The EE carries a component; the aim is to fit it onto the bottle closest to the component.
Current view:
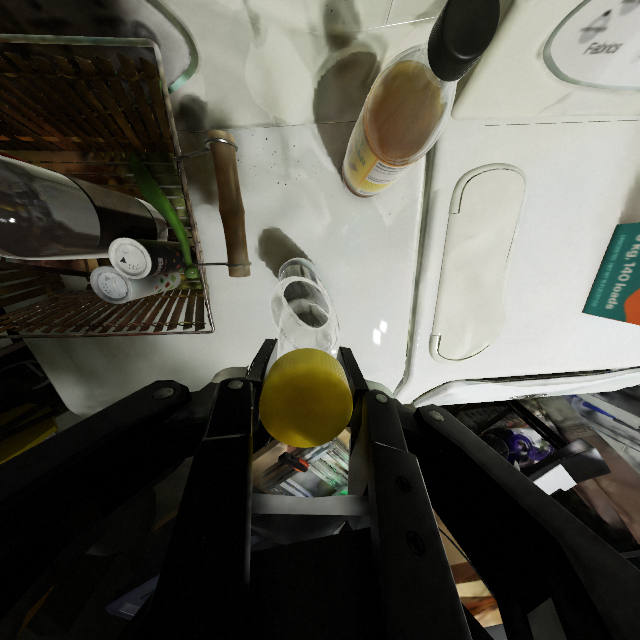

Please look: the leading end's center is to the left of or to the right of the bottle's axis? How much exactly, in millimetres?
0 mm
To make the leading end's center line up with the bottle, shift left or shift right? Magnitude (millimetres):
0 mm
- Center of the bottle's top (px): (306, 371)
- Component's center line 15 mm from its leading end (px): (306, 408)
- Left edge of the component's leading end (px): (266, 384)
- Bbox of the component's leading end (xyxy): [266, 347, 346, 417]
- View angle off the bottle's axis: 34°
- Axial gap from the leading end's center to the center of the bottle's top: 11 mm
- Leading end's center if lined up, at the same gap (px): (306, 386)
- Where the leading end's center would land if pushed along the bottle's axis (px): (307, 370)
